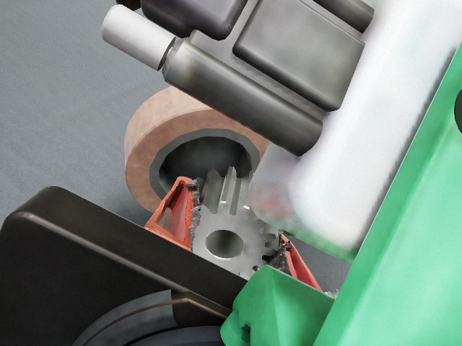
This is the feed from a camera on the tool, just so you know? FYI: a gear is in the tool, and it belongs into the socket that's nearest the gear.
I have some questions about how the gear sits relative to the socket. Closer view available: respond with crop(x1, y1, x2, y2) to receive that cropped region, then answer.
crop(80, 110, 310, 340)
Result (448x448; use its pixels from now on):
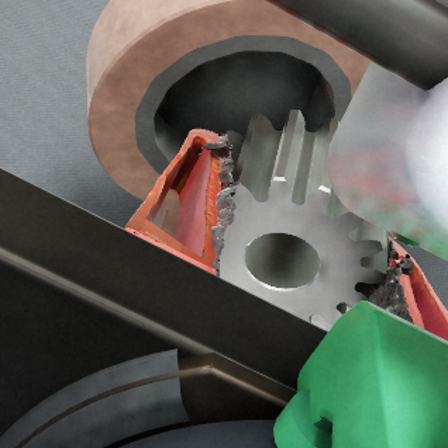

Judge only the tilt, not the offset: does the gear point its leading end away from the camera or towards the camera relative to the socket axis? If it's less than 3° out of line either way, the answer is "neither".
Away

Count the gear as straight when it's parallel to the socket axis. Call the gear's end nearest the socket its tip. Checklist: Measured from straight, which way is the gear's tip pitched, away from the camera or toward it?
The tip is pitched 16° away from the camera.

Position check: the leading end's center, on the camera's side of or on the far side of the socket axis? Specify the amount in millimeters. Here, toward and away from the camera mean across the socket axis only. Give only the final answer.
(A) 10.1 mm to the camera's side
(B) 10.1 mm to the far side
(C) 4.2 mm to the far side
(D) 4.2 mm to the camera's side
C

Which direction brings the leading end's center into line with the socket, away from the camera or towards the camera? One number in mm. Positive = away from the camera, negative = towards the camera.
-4.2

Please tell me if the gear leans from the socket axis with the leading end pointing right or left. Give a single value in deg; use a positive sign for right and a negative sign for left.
17

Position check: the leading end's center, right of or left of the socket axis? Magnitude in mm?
Right, 7.5 mm
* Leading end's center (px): [296, 186]
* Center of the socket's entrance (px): [246, 122]
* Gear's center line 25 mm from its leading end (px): [281, 262]
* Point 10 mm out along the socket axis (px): [253, 151]
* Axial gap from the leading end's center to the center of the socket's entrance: 20.2 mm
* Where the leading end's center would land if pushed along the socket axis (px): [278, 125]
